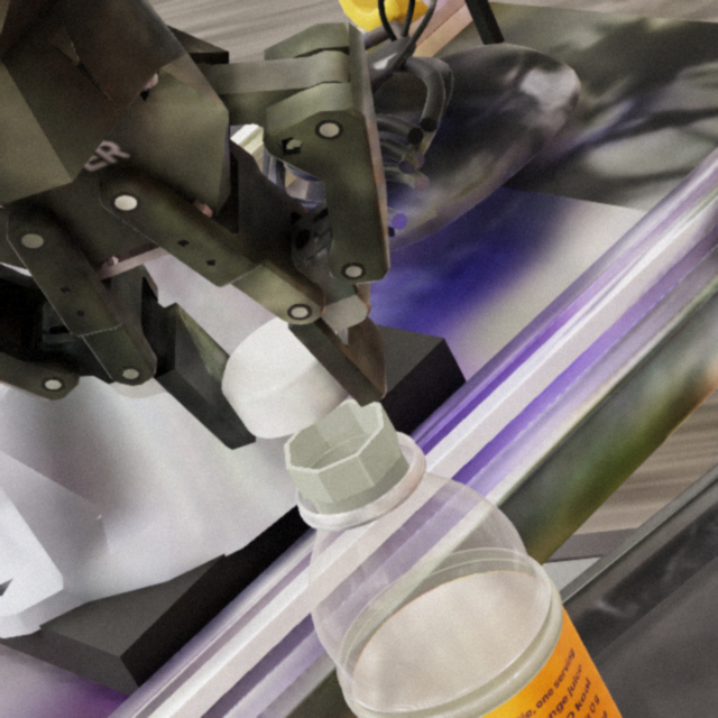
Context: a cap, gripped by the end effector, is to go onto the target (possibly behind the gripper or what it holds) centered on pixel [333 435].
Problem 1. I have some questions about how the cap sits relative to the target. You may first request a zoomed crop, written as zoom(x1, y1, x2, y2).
zoom(220, 310, 470, 560)
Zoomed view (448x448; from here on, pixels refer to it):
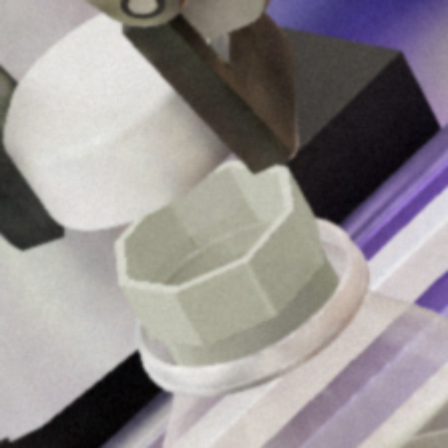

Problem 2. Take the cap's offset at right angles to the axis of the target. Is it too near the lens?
Yes

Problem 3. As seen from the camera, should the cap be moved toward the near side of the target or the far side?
far

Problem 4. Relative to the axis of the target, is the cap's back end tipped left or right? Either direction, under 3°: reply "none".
left

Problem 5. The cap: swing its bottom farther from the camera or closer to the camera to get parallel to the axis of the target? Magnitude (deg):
farther, 2°

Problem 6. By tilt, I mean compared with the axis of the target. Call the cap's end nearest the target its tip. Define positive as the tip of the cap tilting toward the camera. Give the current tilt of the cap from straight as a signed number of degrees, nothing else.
2
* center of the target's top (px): [203, 225]
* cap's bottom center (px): [153, 145]
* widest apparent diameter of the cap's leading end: 248 px
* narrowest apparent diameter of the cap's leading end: 115 px
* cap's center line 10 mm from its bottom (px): [116, 92]
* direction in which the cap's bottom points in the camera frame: [0.49, 0.74, 0.46]
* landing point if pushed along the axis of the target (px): [201, 232]
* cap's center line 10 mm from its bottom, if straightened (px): [122, 89]
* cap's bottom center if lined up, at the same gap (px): [154, 138]
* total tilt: 5°
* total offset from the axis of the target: 1.5 mm
